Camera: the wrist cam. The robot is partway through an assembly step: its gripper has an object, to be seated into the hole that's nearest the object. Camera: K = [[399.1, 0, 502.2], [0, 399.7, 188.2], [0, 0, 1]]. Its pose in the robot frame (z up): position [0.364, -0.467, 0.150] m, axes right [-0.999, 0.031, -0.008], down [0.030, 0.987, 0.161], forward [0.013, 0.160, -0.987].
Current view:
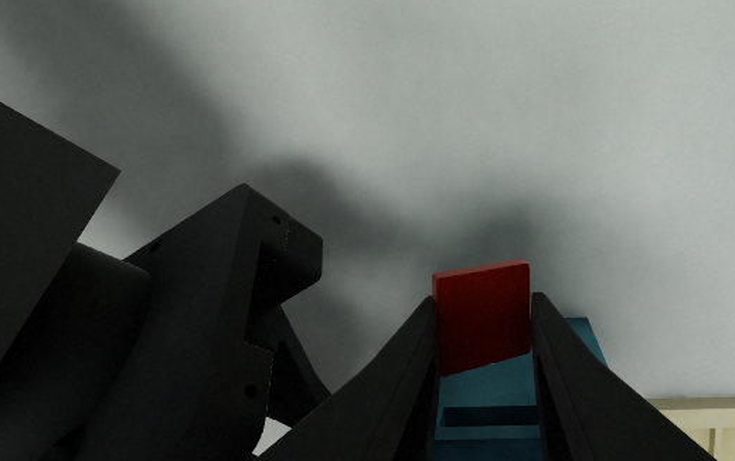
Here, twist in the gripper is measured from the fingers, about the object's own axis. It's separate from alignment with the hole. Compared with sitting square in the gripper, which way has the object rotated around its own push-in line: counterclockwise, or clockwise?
It has rotated counterclockwise, by 24 degrees.

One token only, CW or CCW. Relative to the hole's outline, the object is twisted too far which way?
CCW

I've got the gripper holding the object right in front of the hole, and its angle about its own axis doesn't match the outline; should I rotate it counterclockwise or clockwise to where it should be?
Rotate it 26° clockwise.

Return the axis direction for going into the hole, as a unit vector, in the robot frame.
[0.00, 1.00, 0.00]

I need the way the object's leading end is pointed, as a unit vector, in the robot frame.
[0.01, 1.00, 0.03]

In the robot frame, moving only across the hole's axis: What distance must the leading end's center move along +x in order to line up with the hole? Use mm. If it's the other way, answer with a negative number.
-2

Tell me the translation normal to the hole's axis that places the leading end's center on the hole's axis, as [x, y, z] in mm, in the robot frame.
[-1.6, 0.0, -0.4]
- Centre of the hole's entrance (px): (493, 415)
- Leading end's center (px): (485, 361)
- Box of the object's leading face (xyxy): [435, 346, 531, 379]
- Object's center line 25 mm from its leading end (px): (482, 268)
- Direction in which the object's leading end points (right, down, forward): [0.02, 0.99, 0.13]
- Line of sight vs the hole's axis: 51°
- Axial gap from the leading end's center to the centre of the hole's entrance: 16 mm
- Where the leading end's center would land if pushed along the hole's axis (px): (487, 416)
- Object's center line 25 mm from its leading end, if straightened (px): (481, 270)
